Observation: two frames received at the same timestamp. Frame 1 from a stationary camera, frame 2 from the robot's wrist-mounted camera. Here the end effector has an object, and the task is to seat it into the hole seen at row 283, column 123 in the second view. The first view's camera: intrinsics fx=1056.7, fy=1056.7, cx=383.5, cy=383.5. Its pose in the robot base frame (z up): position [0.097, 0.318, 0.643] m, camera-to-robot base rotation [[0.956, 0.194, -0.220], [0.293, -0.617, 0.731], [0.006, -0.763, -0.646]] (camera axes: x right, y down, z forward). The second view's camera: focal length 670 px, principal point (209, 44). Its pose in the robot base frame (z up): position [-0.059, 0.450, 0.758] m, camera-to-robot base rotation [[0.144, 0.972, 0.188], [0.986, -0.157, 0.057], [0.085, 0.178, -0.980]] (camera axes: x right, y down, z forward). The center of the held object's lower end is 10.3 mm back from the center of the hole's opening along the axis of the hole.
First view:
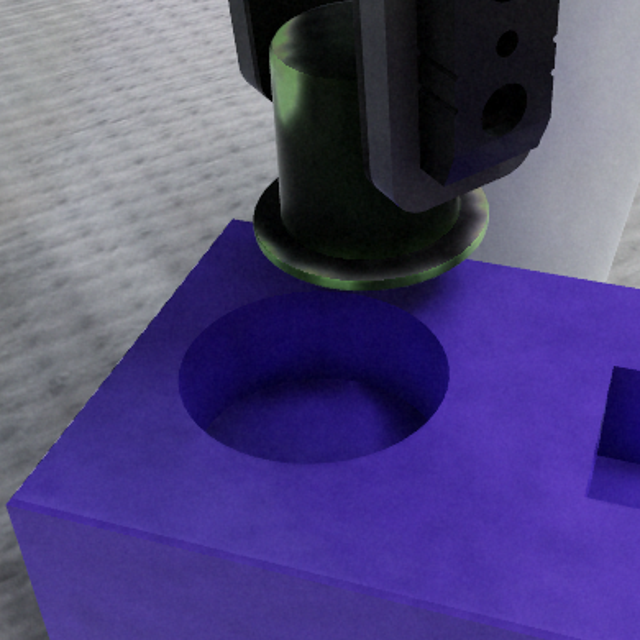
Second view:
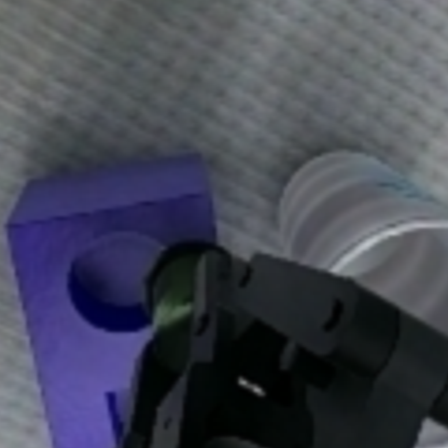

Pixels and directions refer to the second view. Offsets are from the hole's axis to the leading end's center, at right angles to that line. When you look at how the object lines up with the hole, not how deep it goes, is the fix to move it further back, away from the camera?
Yes
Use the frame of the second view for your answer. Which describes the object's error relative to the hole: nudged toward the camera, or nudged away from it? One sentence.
It's nudged toward the camera.
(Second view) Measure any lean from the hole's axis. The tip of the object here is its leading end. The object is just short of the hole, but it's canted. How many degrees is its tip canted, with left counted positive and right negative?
-4°
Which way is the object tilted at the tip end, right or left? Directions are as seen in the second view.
Right
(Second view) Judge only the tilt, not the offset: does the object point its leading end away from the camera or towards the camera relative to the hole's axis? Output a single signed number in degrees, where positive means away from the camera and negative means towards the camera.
1
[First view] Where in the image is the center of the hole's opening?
(314, 369)
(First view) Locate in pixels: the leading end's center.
(371, 219)
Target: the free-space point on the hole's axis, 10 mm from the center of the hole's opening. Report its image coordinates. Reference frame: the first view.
(311, 310)
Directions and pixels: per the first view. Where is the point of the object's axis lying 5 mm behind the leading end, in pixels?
(369, 190)
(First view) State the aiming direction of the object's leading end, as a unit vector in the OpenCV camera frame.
[0.04, 0.72, 0.69]
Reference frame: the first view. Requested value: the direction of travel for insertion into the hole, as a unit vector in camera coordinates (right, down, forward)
[-0.01, 0.76, 0.65]
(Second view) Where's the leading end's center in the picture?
(195, 289)
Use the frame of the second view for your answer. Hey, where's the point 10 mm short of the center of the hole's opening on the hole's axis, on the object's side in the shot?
(122, 299)
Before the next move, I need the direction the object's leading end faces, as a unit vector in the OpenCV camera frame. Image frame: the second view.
[-0.01, -0.16, 0.99]
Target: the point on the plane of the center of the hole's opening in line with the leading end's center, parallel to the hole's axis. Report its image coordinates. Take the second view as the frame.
(193, 272)
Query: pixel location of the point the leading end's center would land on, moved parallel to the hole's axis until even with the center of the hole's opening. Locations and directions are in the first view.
(371, 277)
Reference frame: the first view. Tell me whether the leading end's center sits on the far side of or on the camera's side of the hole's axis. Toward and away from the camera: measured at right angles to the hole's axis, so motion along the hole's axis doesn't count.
Far side
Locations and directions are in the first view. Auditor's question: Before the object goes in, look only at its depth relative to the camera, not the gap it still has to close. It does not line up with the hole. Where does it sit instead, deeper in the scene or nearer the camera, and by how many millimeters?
Deeper in the scene, 22 mm
